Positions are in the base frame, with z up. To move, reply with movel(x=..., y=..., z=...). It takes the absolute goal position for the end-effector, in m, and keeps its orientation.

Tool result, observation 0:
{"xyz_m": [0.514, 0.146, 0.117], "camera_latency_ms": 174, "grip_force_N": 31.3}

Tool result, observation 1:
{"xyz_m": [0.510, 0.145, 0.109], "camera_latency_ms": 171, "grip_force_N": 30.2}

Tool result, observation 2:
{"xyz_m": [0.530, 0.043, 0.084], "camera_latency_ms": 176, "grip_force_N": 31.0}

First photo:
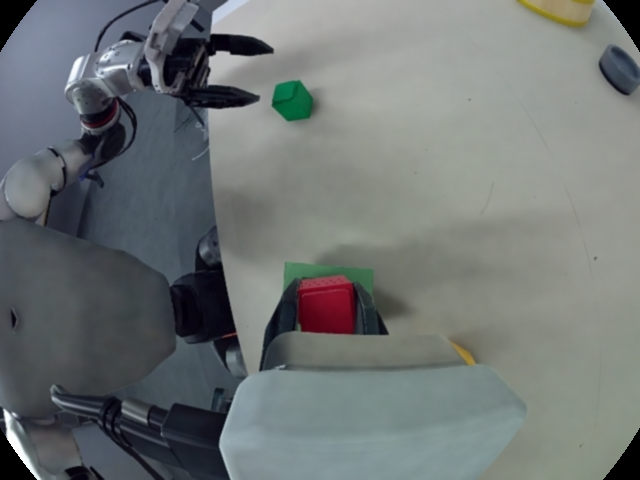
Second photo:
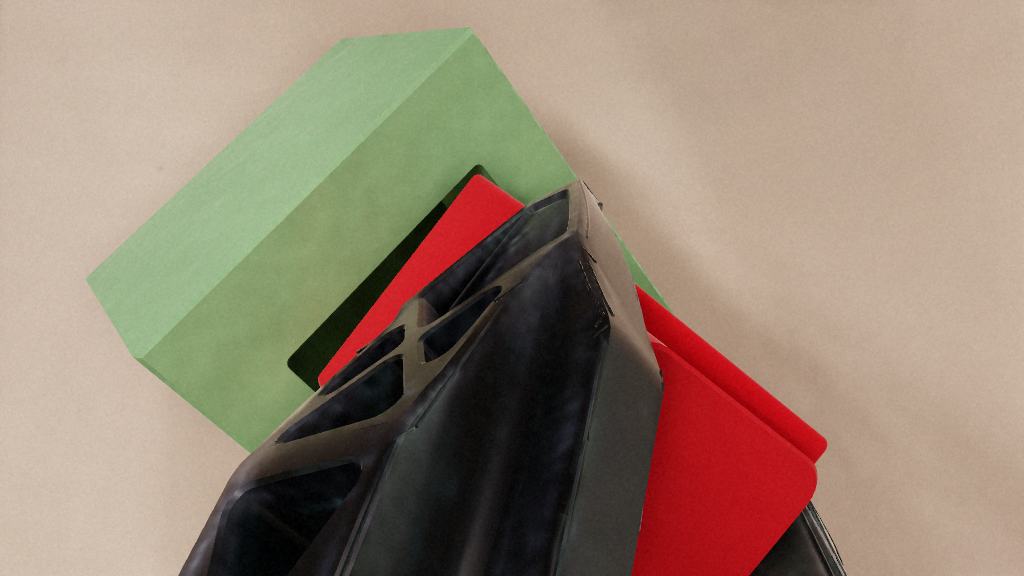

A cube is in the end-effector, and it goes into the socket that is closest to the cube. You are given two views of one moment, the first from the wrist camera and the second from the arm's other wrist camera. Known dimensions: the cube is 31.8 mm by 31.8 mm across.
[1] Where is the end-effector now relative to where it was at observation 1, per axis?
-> [0.020, -0.102, -0.025]
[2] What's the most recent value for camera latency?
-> 176 ms
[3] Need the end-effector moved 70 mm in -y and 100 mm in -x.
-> movel(x=0.430, y=-0.027, z=0.084)
